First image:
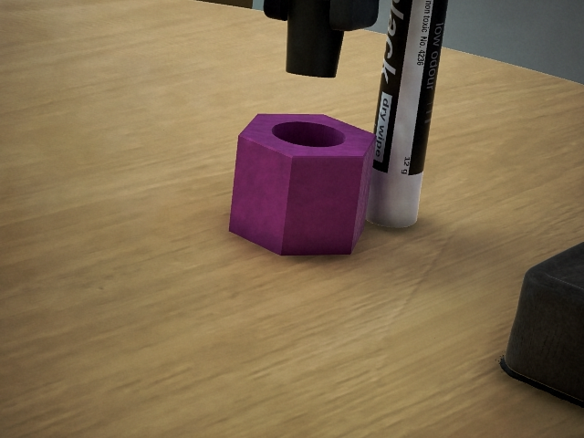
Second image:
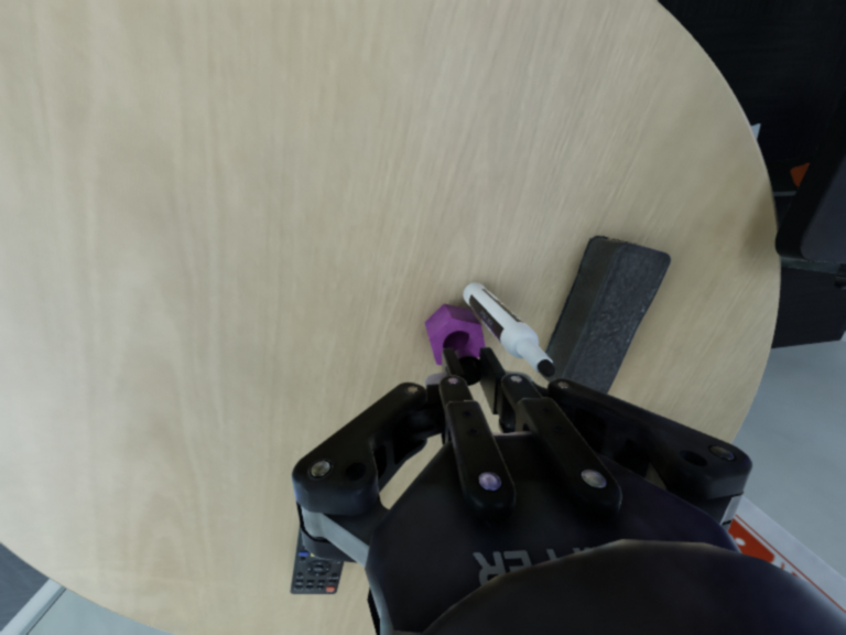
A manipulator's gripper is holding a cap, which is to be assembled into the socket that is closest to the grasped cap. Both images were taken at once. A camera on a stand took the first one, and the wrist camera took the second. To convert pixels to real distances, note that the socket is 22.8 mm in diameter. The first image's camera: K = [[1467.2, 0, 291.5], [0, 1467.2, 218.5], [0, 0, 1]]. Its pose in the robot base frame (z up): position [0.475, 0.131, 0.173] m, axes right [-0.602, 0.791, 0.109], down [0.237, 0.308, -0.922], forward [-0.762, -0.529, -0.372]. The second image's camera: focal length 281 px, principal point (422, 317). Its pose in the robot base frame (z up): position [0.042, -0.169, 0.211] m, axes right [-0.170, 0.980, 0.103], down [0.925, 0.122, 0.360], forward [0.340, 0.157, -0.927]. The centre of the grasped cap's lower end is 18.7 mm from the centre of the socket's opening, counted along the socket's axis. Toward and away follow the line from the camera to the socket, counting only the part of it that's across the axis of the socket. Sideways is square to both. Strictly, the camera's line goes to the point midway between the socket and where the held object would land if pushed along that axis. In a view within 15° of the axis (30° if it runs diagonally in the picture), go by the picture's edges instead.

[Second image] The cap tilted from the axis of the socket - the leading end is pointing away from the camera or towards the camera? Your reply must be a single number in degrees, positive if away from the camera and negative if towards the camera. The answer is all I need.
13
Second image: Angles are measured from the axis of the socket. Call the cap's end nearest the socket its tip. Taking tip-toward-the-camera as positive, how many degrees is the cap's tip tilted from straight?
-13 degrees
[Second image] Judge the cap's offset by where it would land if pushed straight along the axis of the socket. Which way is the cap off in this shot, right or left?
It's off to the left.
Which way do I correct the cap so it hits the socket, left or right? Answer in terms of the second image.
right
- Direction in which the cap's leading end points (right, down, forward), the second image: [-0.01, -0.17, 0.99]
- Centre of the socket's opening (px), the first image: (308, 134)
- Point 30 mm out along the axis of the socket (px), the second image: (469, 366)
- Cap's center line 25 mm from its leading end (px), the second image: (468, 372)
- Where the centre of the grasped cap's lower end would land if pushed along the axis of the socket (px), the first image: (303, 133)
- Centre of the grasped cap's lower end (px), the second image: (462, 359)
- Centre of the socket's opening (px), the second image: (458, 345)
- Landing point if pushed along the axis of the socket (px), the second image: (456, 346)
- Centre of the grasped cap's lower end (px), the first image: (310, 74)
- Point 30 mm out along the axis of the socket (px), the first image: (320, 38)
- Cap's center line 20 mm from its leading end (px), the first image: (318, 7)
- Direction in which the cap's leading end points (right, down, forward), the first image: [-0.11, 0.98, 0.16]
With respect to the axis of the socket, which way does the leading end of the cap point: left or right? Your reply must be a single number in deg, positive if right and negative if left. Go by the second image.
0
